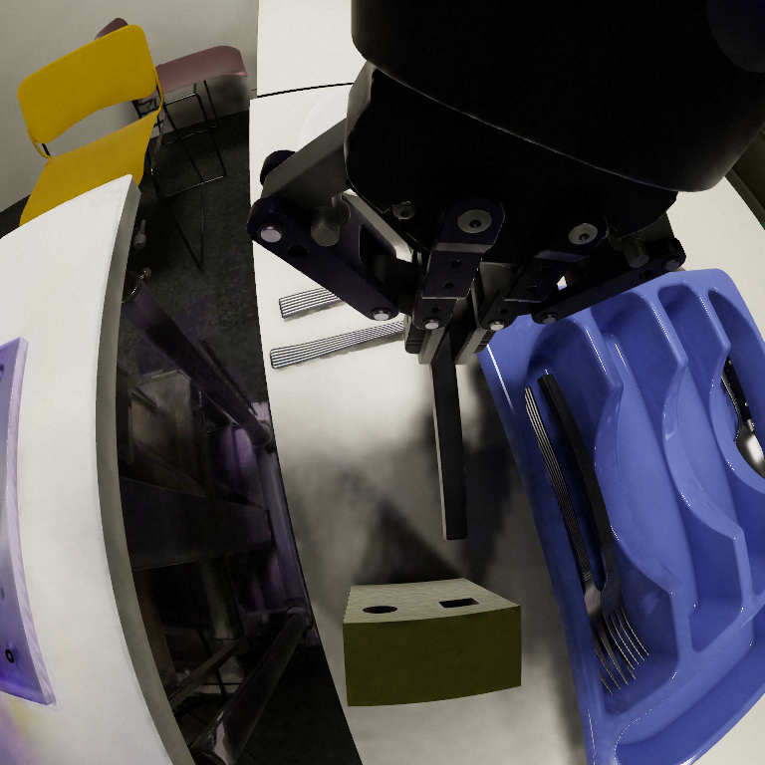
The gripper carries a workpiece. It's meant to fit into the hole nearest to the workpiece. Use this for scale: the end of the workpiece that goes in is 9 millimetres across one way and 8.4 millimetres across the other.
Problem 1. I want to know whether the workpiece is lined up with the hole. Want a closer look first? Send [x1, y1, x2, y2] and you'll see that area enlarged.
[400, 440, 590, 630]
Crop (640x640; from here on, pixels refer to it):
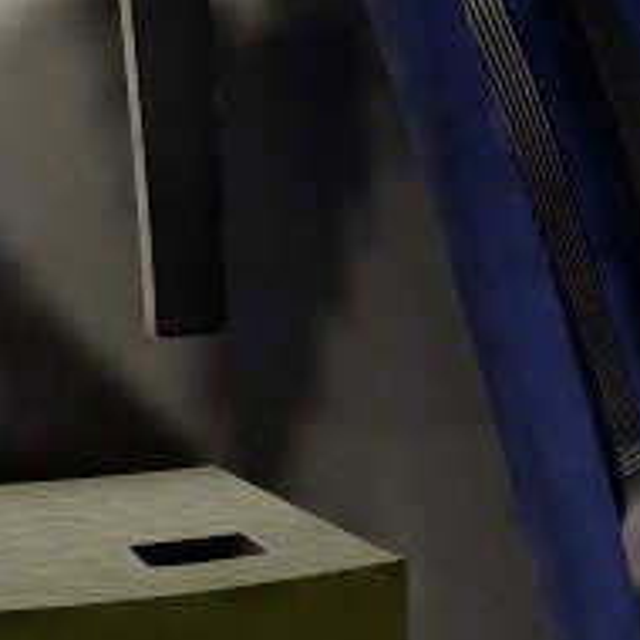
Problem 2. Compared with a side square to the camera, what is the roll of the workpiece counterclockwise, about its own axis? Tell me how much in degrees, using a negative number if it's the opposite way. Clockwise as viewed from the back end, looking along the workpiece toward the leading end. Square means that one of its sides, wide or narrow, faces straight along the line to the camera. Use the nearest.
11
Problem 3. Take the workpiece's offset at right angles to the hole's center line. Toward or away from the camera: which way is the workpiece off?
Away from the camera
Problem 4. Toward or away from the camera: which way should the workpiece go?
Toward the camera
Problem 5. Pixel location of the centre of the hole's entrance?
(197, 550)
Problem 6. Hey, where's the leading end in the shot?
(186, 334)
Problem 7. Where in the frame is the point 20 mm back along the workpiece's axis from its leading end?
(176, 171)
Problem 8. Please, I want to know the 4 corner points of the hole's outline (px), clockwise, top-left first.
(127, 545), (240, 532), (272, 553), (149, 569)
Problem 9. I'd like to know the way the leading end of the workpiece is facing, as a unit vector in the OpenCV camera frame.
[0.04, 0.94, -0.34]
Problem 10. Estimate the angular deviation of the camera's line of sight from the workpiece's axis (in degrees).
86
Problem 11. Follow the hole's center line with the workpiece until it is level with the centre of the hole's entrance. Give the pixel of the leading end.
(196, 541)
